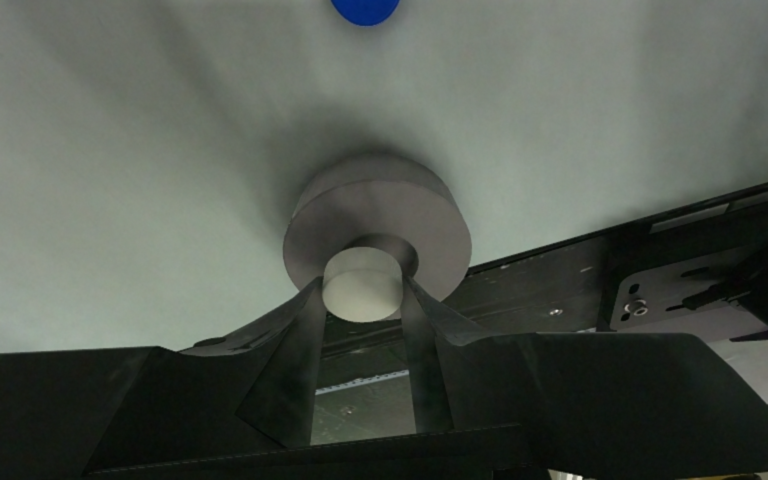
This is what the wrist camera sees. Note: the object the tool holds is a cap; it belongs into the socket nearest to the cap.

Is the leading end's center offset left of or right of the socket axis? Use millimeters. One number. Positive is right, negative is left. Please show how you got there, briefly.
Leading end at (363,276), socket at (378,265)
Gap along the axis ≈ 7.1 mm
Pushed straight in, it lands at (363,267)
Its miss has a component of 14.8 px left
Scale that way ≈ 1.73 px/mm
Offset = 14.8 / 1.73 = 8.6 mm
So: -8.6
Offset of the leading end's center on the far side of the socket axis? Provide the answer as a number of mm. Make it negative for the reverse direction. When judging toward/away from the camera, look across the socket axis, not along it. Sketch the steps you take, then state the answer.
Leading end at (363,276), socket at (378,265)
Gap along the axis ≈ 7.1 mm
Pushed straight in, it lands at (363,267)
Its miss has a component of 2.3 px away from the camera
Scale that way ≈ 1.26 px/mm
Offset = 2.3 / 1.26 = 1.8 mm
So: +1.8
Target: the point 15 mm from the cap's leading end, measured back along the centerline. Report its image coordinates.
(362,297)
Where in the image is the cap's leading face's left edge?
(324,276)
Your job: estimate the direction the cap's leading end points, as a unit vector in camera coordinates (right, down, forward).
[-0.04, -0.61, 0.79]
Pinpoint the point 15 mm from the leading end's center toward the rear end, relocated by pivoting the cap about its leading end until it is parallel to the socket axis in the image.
(362,297)
